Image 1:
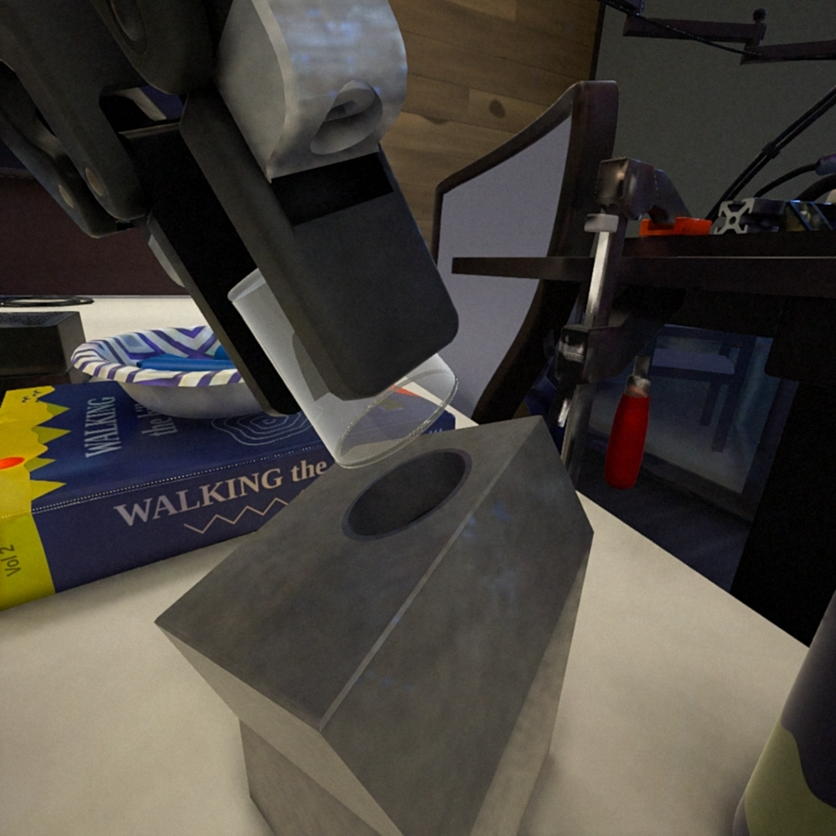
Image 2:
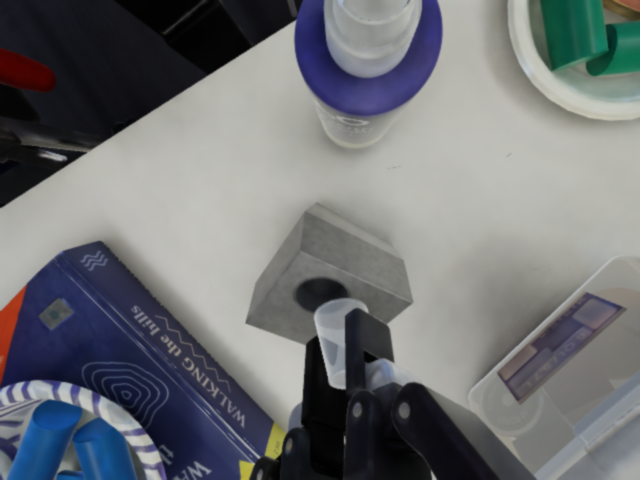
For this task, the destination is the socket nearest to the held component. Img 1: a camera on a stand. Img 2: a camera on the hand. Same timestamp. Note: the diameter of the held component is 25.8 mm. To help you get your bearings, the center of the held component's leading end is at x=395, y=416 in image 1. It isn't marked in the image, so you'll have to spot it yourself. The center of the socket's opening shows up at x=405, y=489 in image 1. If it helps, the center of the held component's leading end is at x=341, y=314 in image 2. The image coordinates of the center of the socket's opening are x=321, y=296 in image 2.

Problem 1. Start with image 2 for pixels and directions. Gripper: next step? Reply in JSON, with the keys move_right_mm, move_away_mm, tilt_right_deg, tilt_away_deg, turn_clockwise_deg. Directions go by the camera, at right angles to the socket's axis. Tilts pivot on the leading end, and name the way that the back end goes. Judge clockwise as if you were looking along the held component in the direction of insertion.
{"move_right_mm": -9.8, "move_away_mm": 9.4, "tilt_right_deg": -7, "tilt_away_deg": -5, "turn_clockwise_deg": 0}
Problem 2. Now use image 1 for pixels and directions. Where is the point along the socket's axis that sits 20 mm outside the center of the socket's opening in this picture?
x=359, y=411
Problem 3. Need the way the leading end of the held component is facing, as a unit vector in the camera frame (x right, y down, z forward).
[0.54, 0.75, 0.38]
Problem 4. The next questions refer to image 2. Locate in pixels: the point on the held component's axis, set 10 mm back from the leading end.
x=343, y=333
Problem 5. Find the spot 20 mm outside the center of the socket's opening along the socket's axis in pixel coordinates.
x=320, y=327
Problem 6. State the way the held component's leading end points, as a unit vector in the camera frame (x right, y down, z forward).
[-0.09, -0.70, 0.71]
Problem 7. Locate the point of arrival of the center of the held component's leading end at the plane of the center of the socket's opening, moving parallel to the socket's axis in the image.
x=340, y=285
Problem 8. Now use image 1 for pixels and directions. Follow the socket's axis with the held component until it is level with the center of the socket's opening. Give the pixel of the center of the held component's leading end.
x=441, y=499
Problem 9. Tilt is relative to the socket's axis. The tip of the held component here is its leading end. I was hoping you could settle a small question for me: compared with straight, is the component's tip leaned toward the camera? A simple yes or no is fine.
No
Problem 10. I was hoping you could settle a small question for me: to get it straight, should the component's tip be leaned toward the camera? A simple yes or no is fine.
Yes
